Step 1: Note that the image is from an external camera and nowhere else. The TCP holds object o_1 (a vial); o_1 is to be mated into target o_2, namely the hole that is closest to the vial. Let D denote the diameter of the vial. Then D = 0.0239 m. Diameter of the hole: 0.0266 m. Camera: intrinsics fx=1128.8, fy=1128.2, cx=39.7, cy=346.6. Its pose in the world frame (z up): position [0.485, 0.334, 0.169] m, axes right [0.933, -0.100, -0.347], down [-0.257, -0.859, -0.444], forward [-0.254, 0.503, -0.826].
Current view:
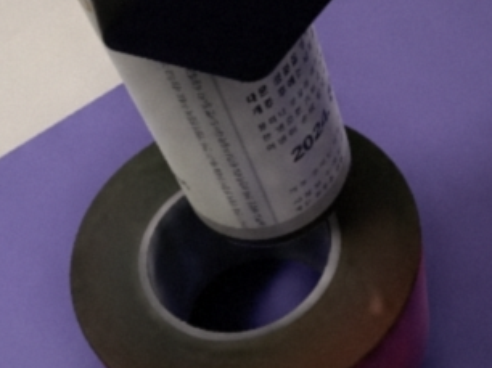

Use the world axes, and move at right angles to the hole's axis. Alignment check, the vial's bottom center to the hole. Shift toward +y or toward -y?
-y
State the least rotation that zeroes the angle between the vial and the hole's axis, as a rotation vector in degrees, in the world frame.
[-2, 3, 0]
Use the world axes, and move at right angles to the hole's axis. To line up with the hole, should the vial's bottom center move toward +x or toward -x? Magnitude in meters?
-x, 0.0074 m
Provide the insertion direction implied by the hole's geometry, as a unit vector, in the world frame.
[0.00, 0.00, -1.00]
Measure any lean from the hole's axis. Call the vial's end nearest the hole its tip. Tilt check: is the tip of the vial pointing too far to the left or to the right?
right
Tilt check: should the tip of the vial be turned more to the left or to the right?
left
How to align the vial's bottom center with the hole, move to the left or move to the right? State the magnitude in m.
left, 0.0081 m
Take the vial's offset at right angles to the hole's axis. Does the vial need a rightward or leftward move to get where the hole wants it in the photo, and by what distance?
Leftward, 8.1 mm
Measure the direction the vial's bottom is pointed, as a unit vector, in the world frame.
[0.05, 0.04, -1.00]
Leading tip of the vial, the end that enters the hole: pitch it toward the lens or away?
Toward the lens
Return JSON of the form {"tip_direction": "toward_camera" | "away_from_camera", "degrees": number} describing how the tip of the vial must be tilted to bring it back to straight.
{"tip_direction": "toward_camera", "degrees": 2}
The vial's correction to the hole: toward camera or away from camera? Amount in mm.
Toward camera, 8.3 mm.
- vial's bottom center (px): (271, 180)
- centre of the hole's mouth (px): (236, 250)
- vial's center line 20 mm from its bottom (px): (238, 102)
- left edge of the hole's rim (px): (149, 281)
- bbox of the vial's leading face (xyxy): [194, 113, 352, 251]
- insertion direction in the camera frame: [0.35, 0.44, 0.83]
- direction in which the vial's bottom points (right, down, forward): [0.39, 0.40, 0.83]
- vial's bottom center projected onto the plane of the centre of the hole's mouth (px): (273, 187)
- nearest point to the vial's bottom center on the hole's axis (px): (233, 243)
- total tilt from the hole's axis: 4 deg
